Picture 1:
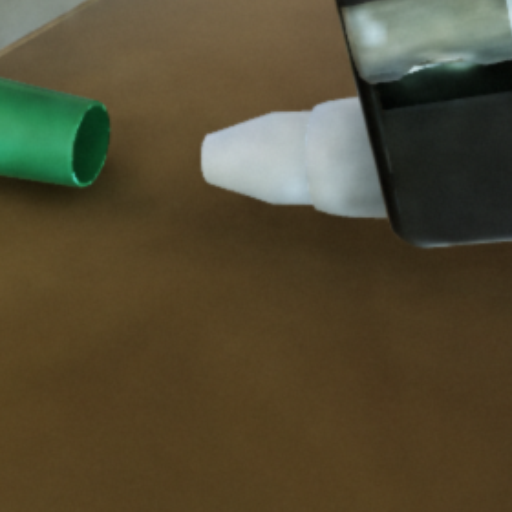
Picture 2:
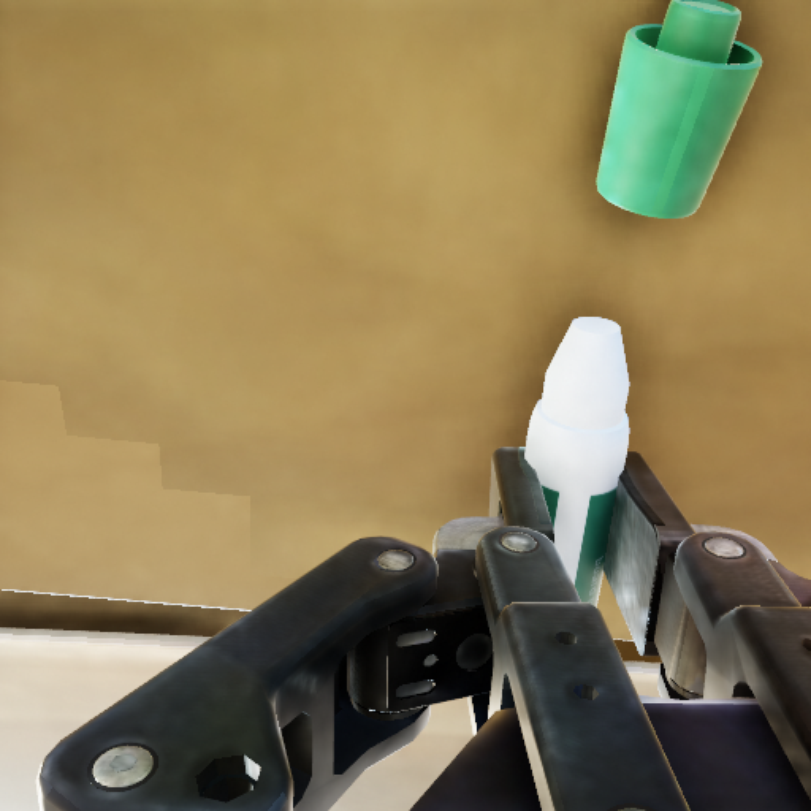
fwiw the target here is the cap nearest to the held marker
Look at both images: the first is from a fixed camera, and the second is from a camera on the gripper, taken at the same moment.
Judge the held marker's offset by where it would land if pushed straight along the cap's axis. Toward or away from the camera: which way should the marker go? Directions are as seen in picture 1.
Away from the camera
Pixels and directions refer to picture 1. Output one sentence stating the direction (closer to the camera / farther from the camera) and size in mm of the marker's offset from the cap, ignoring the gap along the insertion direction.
The marker is 3.6 mm closer to the camera.
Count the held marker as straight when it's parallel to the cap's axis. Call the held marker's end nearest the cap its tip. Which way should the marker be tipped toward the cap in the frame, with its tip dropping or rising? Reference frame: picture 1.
rising
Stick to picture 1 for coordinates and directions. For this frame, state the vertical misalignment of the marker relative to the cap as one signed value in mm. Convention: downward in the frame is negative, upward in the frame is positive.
+1.5 mm
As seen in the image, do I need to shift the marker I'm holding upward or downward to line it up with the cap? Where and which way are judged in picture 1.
downward
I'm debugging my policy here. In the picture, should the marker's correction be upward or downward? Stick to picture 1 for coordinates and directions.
Downward
